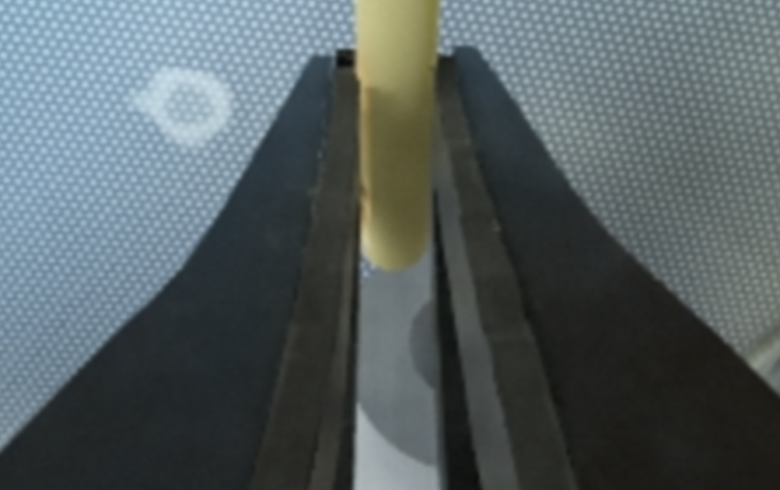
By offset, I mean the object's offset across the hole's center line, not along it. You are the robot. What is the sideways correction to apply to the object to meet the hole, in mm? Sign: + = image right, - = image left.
+8 mm
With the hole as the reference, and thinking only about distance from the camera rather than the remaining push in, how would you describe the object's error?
Closer to the camera than the target
